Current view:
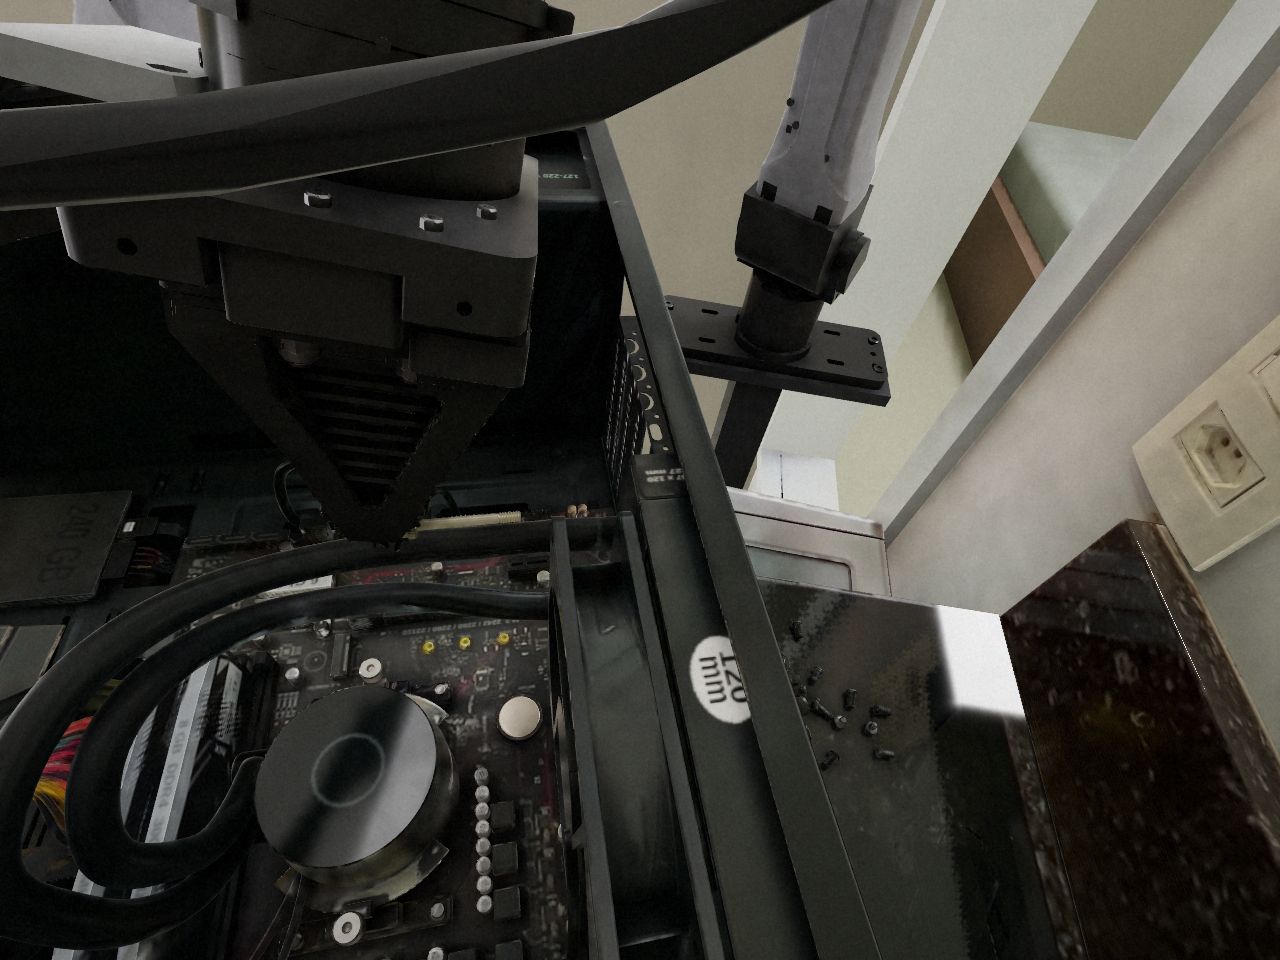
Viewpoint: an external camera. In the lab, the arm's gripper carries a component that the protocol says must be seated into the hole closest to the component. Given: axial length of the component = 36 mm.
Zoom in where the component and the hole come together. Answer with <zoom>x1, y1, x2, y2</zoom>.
<zoom>420, 400, 610, 590</zoom>
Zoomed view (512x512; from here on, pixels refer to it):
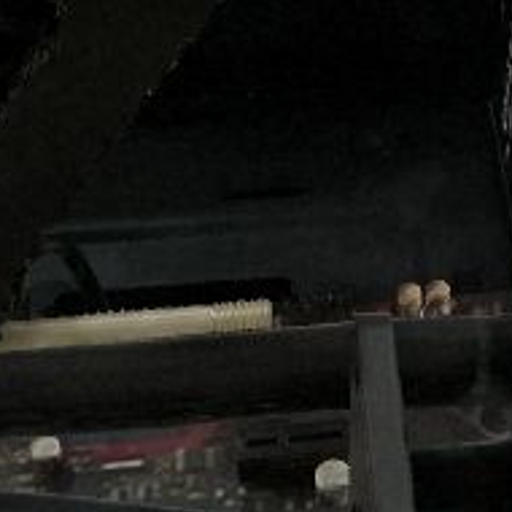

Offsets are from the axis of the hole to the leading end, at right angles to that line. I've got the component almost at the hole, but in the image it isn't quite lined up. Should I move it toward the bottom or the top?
bottom

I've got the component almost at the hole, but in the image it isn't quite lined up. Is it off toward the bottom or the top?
top

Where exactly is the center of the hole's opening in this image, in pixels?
(357, 382)

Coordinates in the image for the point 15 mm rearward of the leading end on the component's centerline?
(134, 325)

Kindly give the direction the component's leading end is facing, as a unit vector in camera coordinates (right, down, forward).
[0.98, -0.08, 0.20]

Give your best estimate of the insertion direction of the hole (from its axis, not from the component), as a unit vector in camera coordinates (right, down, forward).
[0.98, -0.07, 0.20]

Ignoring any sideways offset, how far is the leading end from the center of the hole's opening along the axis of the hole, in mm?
9 mm

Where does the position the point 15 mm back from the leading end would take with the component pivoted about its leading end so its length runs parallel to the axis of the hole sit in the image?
(134, 324)

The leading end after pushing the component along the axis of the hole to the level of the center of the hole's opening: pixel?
(351, 306)

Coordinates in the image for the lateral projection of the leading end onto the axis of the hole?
(277, 389)
